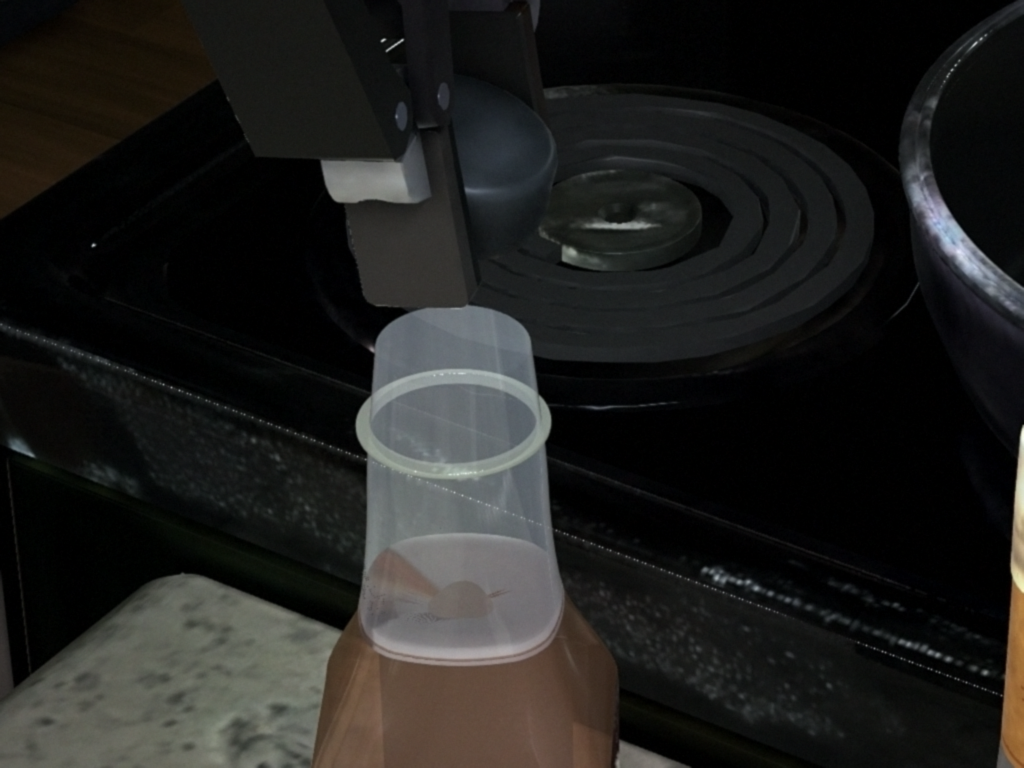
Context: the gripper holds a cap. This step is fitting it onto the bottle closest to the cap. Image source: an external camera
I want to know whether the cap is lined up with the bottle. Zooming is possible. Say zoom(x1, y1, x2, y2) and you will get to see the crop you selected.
zoom(240, 0, 720, 480)
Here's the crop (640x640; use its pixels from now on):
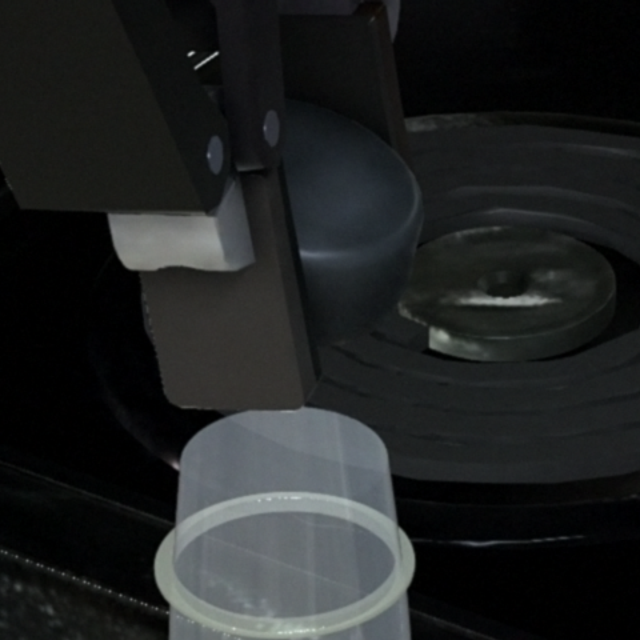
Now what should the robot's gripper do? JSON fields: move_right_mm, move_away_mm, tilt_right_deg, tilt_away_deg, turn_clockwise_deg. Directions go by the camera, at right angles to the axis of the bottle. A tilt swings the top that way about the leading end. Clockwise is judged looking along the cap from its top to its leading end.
{"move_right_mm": 1.3, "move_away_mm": 2.6, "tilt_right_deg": -16, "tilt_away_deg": 8, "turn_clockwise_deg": 0}
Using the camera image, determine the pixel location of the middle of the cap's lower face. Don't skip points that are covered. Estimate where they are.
(268, 260)
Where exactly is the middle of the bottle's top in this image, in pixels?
(284, 457)
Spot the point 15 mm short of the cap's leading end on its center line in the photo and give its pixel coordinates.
(294, 178)
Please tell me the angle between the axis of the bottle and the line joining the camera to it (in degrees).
57.9°
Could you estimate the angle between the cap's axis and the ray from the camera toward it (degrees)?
54.2°
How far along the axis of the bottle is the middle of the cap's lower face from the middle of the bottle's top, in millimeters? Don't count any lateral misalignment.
35.0 mm
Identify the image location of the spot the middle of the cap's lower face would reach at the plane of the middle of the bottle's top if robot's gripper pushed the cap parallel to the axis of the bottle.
(275, 467)
